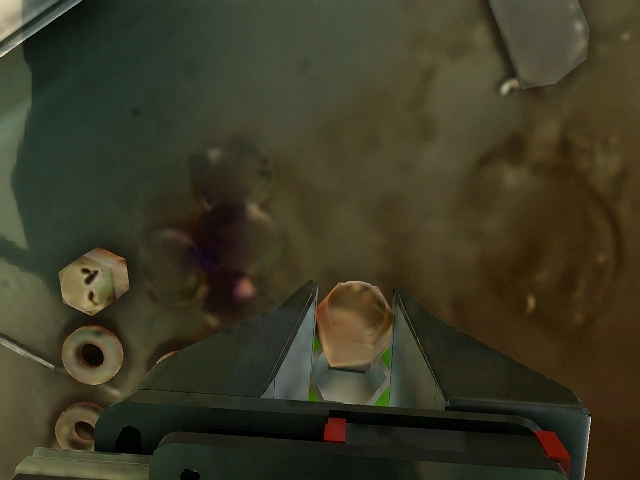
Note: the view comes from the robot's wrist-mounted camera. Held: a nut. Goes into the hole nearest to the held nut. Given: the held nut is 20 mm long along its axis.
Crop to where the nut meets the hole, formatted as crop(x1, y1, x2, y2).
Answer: crop(250, 250, 440, 440)
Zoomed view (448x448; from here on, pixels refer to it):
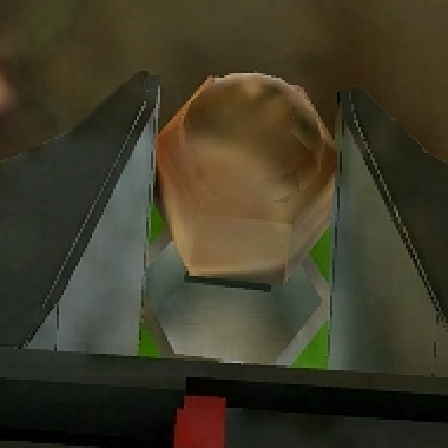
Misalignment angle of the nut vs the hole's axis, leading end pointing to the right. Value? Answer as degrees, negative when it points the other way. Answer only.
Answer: 1
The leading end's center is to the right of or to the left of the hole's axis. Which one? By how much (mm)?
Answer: 0 mm
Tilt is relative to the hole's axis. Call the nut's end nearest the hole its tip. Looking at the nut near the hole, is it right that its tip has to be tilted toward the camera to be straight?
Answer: Yes
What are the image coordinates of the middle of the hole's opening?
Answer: (229, 290)
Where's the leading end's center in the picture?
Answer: (242, 217)
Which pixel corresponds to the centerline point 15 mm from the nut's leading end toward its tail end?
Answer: (250, 141)
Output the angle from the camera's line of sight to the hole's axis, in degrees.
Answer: 36°
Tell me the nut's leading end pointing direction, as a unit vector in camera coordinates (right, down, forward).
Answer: [-0.02, 0.63, 0.78]
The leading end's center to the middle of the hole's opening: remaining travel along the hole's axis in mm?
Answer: 14 mm
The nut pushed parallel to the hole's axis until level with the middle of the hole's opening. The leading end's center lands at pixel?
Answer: (232, 292)
